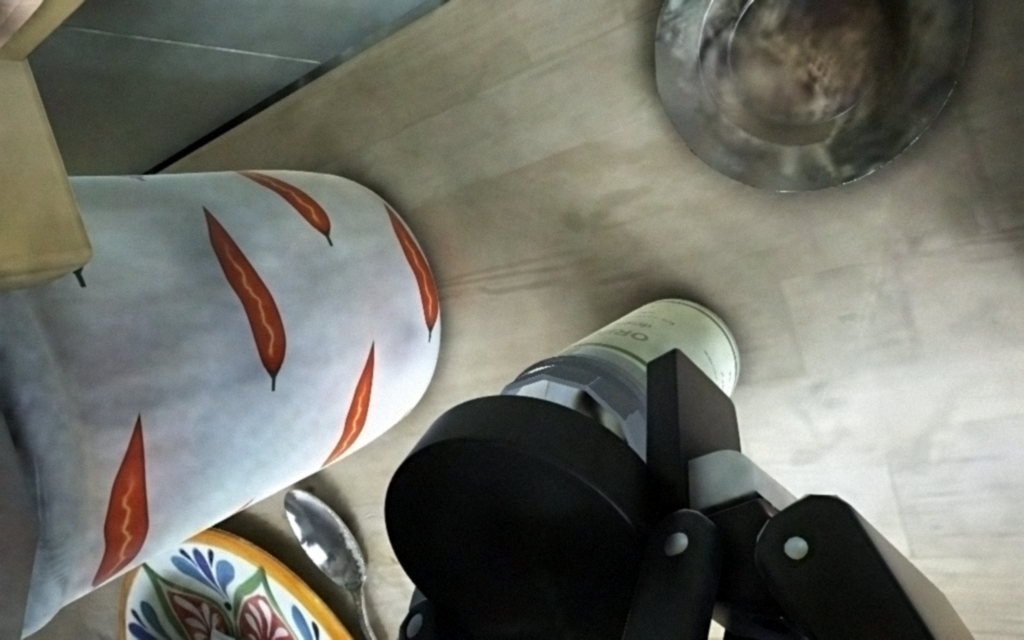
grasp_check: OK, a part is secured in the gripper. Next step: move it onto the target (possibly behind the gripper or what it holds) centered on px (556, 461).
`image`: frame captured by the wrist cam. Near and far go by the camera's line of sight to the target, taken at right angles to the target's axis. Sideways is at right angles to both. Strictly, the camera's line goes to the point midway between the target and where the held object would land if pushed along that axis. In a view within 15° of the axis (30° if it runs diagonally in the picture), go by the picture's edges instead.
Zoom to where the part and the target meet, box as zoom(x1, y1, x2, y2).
zoom(240, 30, 850, 640)
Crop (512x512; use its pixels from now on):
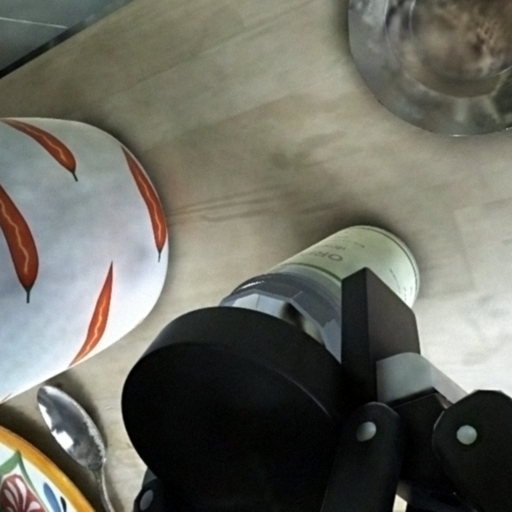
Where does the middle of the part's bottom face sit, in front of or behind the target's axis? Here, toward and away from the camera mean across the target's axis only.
in front
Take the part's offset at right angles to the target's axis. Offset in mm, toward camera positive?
15.7 mm
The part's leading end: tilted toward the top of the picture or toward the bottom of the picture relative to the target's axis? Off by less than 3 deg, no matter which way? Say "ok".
up
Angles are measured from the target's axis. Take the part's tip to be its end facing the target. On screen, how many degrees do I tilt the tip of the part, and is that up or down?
15°, down
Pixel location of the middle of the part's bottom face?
(249, 400)
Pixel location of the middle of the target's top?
(265, 361)
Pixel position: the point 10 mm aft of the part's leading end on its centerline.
(233, 432)
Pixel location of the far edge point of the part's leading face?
(192, 447)
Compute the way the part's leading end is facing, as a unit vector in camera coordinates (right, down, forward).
[0.36, -0.45, 0.82]
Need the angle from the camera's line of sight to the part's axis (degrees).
47 deg
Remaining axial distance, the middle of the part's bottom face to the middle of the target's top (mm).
36.4 mm
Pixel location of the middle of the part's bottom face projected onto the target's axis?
(198, 419)
